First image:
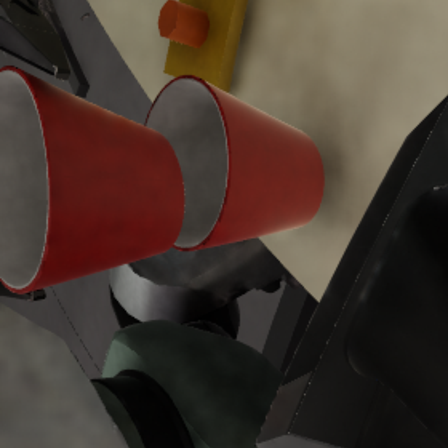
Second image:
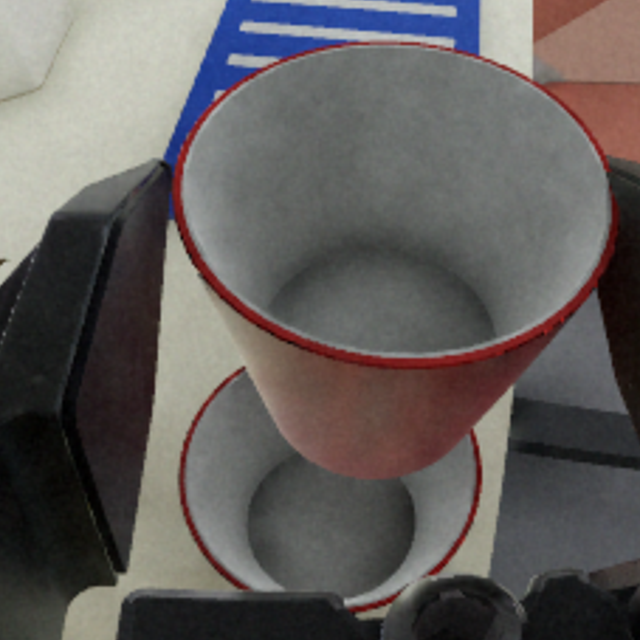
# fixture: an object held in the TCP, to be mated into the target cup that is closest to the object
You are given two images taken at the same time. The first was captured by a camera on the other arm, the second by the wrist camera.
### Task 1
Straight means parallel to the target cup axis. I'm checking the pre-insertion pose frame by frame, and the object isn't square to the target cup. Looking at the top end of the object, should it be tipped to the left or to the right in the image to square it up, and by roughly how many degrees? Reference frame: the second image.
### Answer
To the left, about 2°
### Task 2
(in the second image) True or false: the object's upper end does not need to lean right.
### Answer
true
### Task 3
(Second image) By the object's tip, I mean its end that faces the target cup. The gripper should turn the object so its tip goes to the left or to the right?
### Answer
So the tip goes to the right.
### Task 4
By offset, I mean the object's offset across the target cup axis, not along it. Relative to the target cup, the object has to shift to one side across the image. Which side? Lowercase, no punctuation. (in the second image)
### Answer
left
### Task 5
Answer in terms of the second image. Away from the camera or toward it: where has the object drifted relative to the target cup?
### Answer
Away from it
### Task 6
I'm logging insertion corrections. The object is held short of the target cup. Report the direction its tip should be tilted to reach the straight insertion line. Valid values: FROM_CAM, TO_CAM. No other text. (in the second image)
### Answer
FROM_CAM
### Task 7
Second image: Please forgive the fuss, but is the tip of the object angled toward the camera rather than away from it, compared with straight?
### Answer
Yes
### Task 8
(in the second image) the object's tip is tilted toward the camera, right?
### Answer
yes
